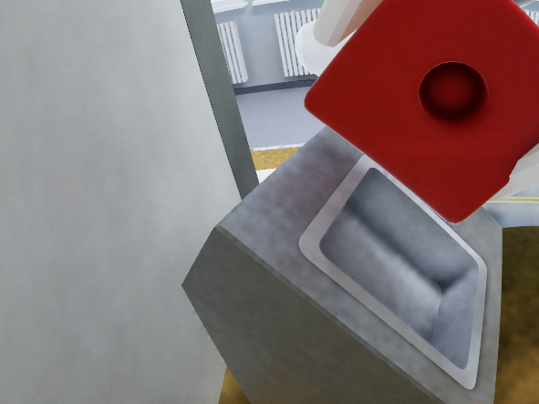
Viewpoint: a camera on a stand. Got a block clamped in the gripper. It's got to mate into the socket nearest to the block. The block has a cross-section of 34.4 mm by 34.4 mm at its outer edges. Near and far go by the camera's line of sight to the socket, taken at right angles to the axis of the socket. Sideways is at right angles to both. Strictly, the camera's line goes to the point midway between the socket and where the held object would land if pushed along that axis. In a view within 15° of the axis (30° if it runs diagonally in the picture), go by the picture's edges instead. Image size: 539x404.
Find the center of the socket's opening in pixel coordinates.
[415, 257]

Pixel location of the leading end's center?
[386, 137]

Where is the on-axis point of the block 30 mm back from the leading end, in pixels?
[493, 28]

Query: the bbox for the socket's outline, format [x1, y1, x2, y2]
[314, 164, 479, 374]

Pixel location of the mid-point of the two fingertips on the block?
[429, 94]

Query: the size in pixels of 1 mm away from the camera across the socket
2.4

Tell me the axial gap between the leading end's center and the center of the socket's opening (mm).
14.6 mm

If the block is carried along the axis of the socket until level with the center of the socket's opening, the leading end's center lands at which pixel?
[344, 183]

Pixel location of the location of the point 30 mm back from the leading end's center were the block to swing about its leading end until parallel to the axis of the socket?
[493, 28]

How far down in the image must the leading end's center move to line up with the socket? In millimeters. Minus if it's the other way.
22.3

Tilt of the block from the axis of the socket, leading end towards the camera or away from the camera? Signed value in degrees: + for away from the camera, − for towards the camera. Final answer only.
-5

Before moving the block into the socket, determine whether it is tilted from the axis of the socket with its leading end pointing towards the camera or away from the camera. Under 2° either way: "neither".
Towards

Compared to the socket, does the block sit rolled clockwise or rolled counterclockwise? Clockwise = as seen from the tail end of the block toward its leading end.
Counterclockwise

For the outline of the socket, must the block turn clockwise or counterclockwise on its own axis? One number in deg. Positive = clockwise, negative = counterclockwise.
8

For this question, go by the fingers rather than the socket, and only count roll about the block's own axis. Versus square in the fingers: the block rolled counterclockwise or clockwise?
Counterclockwise

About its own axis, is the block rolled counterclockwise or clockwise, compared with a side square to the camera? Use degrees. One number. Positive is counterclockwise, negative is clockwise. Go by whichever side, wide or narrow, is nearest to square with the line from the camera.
11

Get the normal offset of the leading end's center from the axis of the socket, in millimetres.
22.3 mm
